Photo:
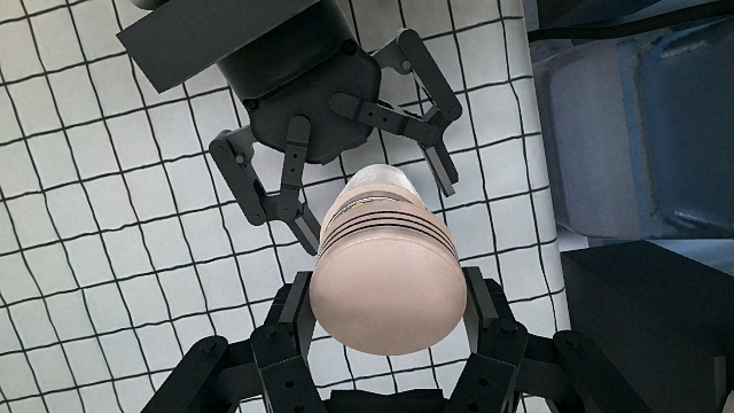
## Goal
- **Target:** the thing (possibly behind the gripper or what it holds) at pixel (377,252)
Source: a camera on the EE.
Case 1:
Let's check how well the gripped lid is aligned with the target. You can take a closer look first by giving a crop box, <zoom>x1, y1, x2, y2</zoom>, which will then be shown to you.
<zoom>250, 160, 490, 400</zoom>
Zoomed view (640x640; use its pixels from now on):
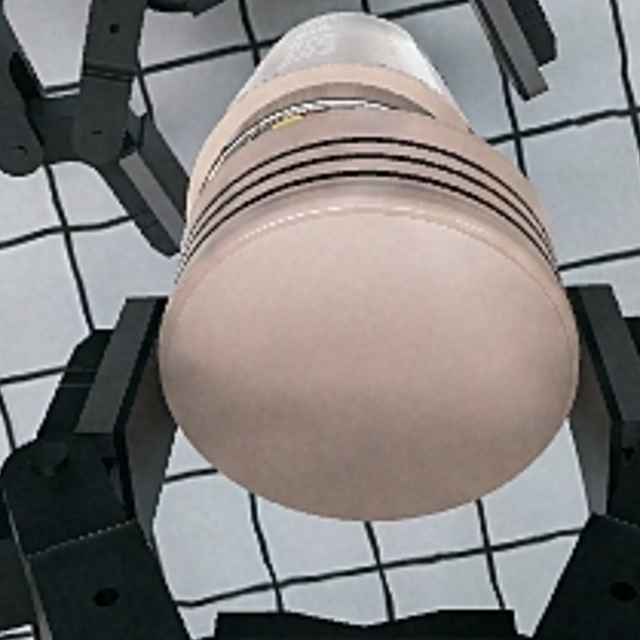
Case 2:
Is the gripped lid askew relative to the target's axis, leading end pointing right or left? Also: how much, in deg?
0 degrees
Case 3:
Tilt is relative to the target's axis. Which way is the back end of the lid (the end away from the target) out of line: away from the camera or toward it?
Away from the camera
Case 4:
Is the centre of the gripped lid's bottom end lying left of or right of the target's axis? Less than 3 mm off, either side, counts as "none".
Right
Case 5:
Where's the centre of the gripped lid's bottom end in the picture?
(367, 270)
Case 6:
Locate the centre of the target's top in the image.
(341, 247)
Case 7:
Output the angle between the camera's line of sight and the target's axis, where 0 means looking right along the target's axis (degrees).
16 degrees
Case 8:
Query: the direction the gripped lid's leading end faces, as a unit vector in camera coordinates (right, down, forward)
[0.04, -0.49, 0.87]
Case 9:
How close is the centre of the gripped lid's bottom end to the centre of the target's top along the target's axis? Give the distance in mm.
13.1 mm
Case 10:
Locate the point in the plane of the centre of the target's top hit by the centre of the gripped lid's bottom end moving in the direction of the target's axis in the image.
(366, 249)
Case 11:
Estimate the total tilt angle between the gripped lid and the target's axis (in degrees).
19 degrees
